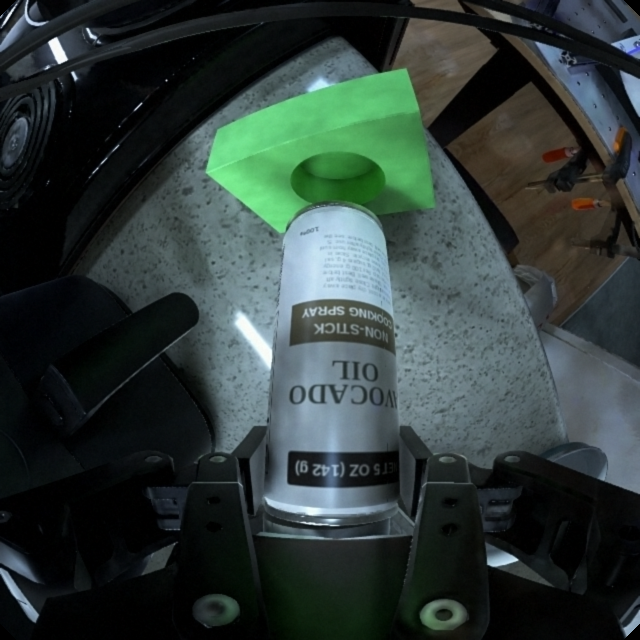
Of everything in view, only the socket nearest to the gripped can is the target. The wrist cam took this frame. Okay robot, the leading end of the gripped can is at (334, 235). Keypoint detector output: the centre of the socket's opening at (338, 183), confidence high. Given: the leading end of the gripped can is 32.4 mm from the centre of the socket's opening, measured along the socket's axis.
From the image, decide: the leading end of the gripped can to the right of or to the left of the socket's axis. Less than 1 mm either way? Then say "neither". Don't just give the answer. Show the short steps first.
Leading end at (334, 235), socket at (338, 183)
Gap along the axis ≈ 32.4 mm
Pushed straight in, it lands at (334, 185)
Its miss has a component of 4.0 px to the left
Scale that way ≈ 1.78 px/mm
Offset = 4.0 / 1.78 = 2.2 mm
Answer: Left

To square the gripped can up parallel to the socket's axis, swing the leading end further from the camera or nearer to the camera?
Nearer
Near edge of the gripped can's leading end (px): (333, 199)
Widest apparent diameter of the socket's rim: 95 px
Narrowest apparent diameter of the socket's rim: 56 px
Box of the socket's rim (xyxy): [290, 151, 385, 207]
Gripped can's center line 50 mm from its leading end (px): (334, 323)
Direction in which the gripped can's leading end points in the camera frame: [0.02, -0.91, 0.41]
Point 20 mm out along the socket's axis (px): (338, 212)
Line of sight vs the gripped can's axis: 49°
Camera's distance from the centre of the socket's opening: 17.6 cm
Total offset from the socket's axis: 3.4 mm
